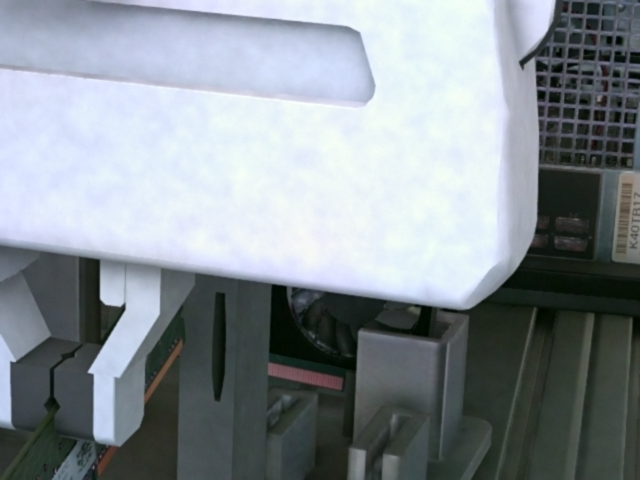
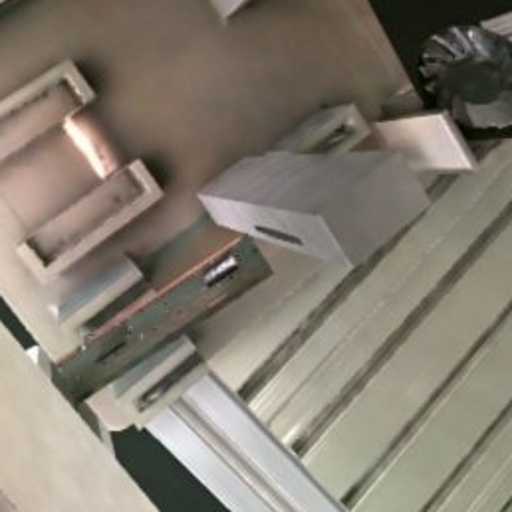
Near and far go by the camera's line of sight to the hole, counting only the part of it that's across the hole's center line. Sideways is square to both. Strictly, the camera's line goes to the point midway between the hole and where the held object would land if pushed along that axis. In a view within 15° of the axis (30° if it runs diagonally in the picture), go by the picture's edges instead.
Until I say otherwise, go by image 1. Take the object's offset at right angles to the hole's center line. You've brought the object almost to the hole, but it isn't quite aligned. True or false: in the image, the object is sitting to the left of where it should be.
True

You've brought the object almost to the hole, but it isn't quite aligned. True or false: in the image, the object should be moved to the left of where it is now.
False

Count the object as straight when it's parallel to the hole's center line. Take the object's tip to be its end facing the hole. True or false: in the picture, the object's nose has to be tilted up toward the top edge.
False

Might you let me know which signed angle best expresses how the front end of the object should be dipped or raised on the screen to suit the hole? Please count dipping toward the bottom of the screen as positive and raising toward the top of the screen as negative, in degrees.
+14°

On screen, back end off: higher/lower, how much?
Lower, 14°

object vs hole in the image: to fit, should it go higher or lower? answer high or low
low

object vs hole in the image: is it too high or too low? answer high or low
high
